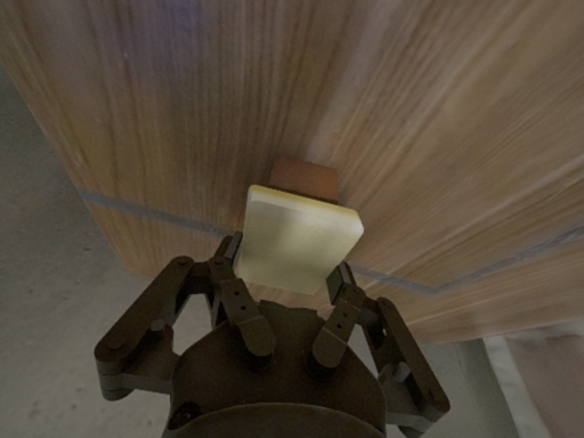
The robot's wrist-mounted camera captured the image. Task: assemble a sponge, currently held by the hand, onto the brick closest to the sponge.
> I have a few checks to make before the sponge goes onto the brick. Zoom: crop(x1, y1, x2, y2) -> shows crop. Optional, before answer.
crop(220, 90, 400, 270)
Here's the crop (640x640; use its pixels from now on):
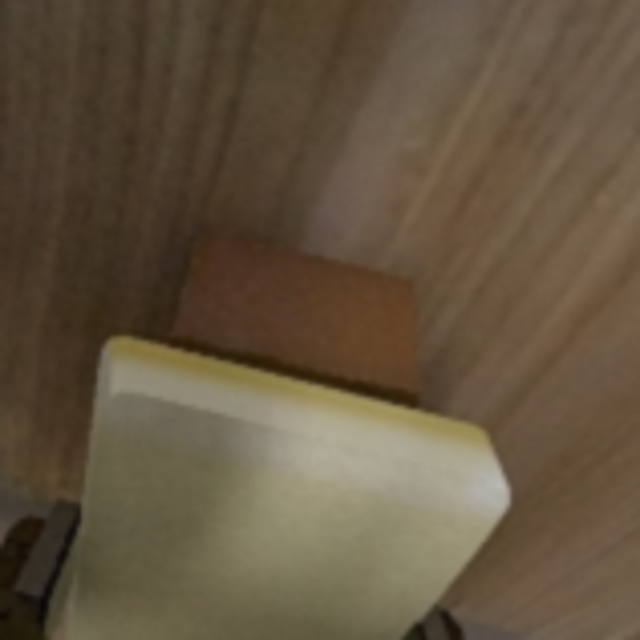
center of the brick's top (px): (245, 508)
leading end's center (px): (240, 538)
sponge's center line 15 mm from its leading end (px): (232, 595)
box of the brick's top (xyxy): [123, 331, 424, 621]
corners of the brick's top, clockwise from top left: (169, 331), (424, 394), (294, 621), (123, 585)
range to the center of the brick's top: 19.0 cm
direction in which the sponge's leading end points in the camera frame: [0.10, -0.73, 0.68]
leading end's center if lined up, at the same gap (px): (238, 559)
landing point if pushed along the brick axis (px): (248, 486)
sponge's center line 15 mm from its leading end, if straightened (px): (232, 596)
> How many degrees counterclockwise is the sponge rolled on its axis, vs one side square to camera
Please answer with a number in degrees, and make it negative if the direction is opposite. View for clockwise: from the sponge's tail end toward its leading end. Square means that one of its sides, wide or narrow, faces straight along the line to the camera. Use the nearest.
-9
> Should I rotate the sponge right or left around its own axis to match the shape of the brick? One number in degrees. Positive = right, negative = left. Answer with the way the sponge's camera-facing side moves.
-1
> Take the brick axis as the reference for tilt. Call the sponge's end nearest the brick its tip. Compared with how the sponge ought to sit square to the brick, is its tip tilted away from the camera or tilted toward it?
Away from the camera
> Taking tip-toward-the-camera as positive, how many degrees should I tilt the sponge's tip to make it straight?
3 degrees
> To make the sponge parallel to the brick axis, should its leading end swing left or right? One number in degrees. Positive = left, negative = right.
0
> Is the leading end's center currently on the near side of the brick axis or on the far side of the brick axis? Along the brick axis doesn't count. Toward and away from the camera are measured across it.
near side
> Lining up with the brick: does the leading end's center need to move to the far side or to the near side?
far side
